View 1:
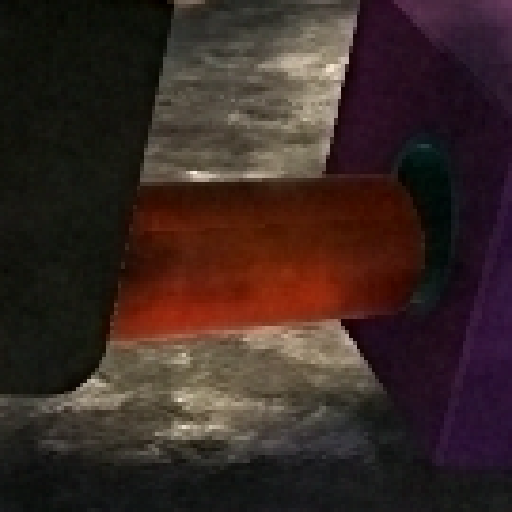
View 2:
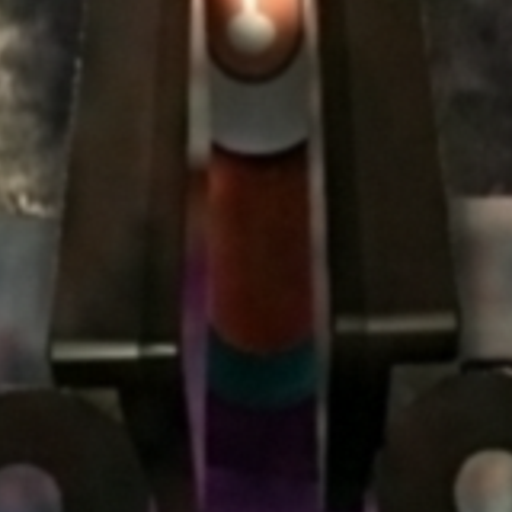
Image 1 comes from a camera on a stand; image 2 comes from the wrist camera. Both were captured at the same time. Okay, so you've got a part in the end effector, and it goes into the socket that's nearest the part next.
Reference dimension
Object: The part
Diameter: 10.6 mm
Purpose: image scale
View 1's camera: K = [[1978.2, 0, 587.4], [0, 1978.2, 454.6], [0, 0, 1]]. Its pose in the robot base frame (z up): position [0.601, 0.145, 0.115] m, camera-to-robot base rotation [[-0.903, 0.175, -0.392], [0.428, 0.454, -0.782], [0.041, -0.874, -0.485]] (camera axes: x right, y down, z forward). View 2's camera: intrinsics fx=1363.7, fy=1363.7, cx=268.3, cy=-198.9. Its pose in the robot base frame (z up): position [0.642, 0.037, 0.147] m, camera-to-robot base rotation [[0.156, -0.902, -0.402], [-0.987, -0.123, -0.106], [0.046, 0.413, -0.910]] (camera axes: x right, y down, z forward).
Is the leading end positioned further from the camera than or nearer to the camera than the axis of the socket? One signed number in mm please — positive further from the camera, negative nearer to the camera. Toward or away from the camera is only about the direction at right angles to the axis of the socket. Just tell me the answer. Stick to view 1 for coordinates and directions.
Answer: 0.9
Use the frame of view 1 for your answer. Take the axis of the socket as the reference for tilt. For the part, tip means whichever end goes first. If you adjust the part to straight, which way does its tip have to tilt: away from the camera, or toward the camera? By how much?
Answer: Toward the camera, 9 degrees
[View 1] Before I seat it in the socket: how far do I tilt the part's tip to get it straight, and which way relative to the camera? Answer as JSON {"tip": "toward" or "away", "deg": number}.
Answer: {"tip": "toward", "deg": 9}
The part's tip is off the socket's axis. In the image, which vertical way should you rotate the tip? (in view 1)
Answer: Down
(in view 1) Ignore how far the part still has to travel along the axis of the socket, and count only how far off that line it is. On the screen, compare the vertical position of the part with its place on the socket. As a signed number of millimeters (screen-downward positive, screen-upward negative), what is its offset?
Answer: +1.6 mm
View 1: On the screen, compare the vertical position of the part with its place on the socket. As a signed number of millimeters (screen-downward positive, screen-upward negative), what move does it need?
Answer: -1.6 mm
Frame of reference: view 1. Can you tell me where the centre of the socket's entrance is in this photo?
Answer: (419, 223)
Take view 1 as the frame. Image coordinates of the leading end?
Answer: (388, 243)
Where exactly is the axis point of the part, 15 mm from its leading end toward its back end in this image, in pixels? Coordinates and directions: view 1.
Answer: (201, 257)
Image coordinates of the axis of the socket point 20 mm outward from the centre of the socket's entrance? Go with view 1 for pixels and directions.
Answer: (149, 206)
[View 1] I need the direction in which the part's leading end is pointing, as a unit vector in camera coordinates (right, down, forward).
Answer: [0.80, -0.13, 0.59]
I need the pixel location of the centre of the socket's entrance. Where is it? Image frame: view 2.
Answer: (258, 335)
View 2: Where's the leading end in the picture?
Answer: (265, 304)
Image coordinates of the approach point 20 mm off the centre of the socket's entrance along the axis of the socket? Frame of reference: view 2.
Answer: (299, 187)
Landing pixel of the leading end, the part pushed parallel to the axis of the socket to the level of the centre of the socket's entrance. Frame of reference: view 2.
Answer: (261, 317)
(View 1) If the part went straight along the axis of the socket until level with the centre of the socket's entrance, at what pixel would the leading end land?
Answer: (413, 245)
